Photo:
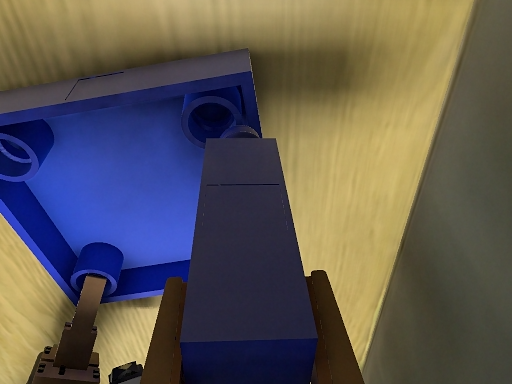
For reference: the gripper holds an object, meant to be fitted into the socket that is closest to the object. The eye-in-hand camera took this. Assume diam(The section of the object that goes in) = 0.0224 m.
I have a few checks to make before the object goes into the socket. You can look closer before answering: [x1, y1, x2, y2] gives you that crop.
[110, 50, 350, 290]
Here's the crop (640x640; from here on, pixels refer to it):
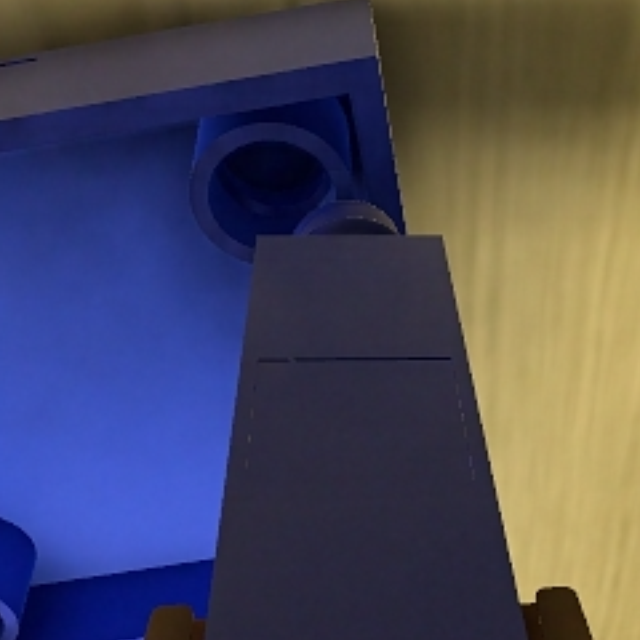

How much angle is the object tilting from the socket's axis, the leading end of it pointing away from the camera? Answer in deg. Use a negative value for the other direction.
7

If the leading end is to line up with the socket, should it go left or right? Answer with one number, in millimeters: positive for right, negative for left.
-14

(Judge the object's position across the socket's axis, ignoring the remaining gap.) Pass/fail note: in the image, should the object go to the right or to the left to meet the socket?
To the left

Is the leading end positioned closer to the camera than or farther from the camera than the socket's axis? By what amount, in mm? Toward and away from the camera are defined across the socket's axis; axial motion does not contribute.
3 mm farther

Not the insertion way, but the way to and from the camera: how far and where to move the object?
3 mm closer to the camera

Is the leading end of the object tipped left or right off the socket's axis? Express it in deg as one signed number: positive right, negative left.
1

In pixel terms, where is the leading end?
(347,247)

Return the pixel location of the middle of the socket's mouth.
(271,197)

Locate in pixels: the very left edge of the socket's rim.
(207,197)

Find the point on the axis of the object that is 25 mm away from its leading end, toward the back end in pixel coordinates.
(349,314)

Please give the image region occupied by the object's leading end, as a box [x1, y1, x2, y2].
[292, 197, 401, 295]

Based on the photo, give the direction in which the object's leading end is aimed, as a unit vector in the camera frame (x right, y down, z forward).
[-0.05, -0.55, 0.83]

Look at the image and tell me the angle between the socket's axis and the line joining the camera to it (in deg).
30

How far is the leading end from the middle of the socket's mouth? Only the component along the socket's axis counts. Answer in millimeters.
13 mm

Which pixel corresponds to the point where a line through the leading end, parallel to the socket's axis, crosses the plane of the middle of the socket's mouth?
(344,211)

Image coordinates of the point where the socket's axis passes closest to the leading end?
(270,234)
